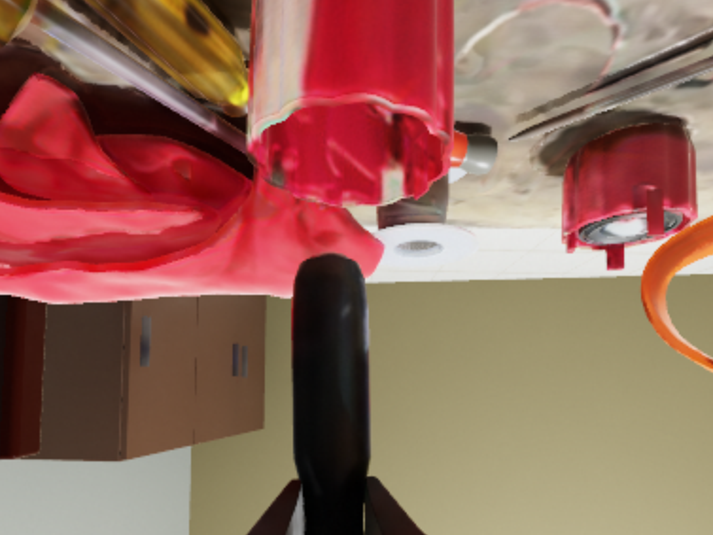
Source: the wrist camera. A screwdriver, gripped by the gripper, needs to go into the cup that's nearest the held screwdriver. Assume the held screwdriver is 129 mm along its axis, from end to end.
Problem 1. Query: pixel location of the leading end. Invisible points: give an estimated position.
(329, 257)
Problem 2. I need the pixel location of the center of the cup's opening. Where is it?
(351, 164)
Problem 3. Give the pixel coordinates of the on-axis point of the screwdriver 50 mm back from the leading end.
(333, 443)
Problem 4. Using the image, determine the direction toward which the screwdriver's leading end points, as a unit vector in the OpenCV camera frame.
[-0.03, -1.00, 0.07]
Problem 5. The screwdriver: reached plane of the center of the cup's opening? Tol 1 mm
No
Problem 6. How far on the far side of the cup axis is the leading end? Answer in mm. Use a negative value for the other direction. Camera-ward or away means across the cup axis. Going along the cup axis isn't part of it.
10.9
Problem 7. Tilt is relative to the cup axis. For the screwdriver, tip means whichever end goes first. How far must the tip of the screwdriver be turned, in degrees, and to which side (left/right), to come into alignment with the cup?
2 degrees, right
